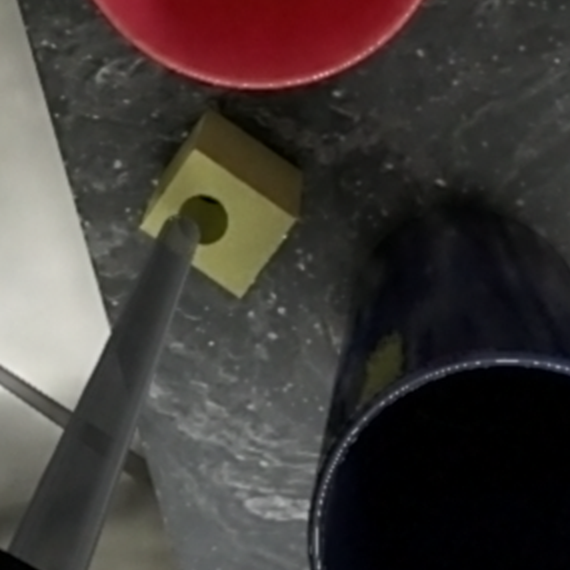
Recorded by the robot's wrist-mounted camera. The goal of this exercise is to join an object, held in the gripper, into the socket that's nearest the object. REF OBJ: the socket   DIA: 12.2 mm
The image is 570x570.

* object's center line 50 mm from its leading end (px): [157, 290]

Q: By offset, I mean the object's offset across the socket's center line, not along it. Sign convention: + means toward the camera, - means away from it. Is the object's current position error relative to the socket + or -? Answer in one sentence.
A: The error is -.

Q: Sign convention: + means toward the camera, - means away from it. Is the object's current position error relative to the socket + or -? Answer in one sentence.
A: The error is -.
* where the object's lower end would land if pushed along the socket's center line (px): [184, 222]
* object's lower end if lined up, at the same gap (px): [199, 232]
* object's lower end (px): [179, 234]
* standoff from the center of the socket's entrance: 8.6 mm
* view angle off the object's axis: 13 degrees

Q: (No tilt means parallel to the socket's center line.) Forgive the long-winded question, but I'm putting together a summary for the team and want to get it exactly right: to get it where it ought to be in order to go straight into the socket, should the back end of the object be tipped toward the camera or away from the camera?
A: Away

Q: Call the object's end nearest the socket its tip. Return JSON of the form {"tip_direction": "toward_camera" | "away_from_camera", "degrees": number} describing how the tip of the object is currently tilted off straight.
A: {"tip_direction": "away_from_camera", "degrees": 7}
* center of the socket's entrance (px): [202, 219]
